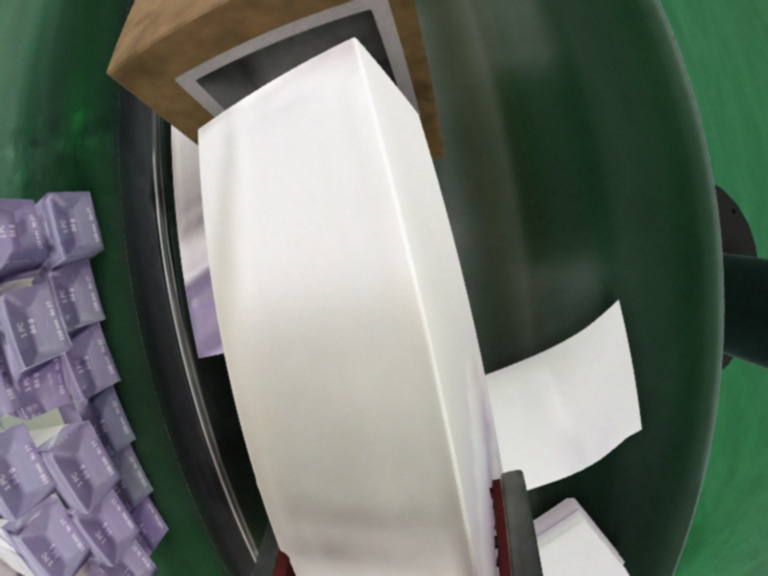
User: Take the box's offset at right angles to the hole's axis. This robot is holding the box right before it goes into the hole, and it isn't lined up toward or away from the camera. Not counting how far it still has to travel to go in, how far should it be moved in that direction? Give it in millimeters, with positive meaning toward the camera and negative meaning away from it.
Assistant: -5.8 mm

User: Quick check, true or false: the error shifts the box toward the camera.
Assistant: True

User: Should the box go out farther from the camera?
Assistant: Yes

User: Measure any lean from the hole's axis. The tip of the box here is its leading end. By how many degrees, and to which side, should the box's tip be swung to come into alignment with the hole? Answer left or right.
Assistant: 3 degrees, right

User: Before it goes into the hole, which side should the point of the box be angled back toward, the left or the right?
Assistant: It should be angled back toward the right.

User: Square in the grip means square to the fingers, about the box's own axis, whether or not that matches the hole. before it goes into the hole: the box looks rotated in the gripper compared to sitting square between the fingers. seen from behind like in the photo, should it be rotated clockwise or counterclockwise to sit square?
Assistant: clockwise

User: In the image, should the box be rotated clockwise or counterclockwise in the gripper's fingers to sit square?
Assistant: clockwise

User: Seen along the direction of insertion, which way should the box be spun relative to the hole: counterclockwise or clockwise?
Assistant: It should be spun clockwise.

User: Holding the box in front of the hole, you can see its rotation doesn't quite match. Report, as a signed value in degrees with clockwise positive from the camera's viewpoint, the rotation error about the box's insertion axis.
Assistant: -12 degrees

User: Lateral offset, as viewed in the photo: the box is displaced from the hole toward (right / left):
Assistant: Right

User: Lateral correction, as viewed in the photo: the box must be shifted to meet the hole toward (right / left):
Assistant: Left

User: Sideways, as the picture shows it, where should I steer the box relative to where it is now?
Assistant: Further left

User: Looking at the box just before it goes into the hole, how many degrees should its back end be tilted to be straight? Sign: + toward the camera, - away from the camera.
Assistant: +7°

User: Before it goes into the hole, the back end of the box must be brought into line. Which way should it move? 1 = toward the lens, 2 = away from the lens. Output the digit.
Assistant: 1
